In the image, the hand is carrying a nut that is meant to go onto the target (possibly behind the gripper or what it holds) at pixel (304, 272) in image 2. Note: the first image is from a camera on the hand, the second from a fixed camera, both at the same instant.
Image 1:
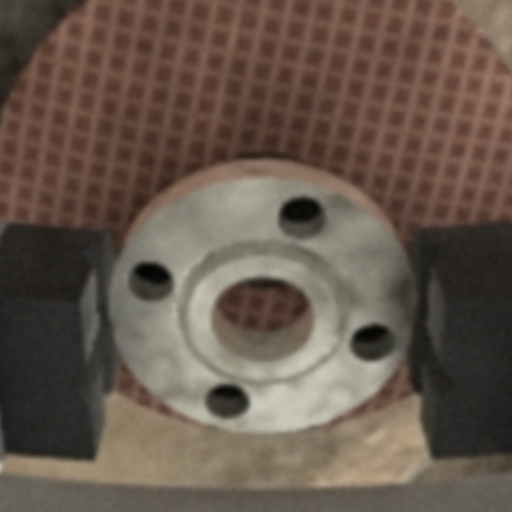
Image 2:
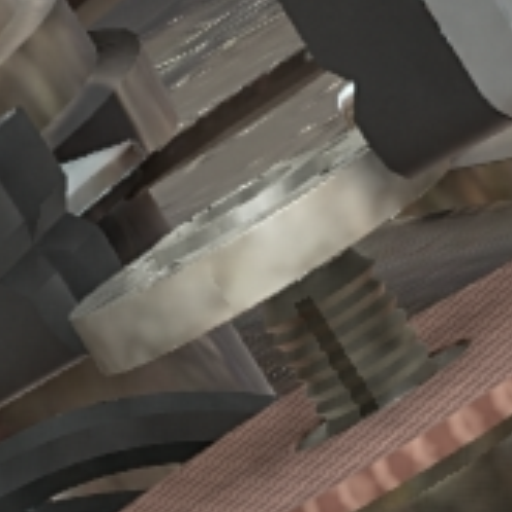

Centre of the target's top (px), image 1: (266,257)
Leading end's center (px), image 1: (262,291)
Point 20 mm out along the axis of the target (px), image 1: (267,361)
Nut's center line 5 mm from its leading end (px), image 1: (262,315)
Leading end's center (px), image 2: (276,269)
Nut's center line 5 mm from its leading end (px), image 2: (241,211)
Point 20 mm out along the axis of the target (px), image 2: (163,45)
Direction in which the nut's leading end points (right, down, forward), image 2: [0.53, 0.85, 0.08]
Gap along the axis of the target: 1.6 mm
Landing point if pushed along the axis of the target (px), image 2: (288,287)
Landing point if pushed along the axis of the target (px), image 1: (262,284)
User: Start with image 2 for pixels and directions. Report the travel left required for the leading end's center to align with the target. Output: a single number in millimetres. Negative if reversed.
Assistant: -1.6
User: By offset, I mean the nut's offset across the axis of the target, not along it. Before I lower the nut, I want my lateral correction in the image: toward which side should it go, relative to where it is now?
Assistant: The right.
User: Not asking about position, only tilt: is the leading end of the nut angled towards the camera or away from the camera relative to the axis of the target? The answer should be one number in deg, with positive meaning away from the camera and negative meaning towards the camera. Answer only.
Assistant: 0
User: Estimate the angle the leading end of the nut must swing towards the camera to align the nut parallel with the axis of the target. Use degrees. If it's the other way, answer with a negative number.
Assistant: 0
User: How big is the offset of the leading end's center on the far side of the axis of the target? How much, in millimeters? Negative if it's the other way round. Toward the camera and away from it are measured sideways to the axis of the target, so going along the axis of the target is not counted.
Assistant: -2.9
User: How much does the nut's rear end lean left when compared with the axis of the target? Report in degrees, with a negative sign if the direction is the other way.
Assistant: 0
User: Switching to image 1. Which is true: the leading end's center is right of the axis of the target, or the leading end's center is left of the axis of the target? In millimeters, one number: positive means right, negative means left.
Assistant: -0.4
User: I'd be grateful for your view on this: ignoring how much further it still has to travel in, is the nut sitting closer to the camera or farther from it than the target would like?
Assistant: farther
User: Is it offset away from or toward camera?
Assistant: Away
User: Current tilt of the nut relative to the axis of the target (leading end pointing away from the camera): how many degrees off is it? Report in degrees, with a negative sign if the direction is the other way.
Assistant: 0
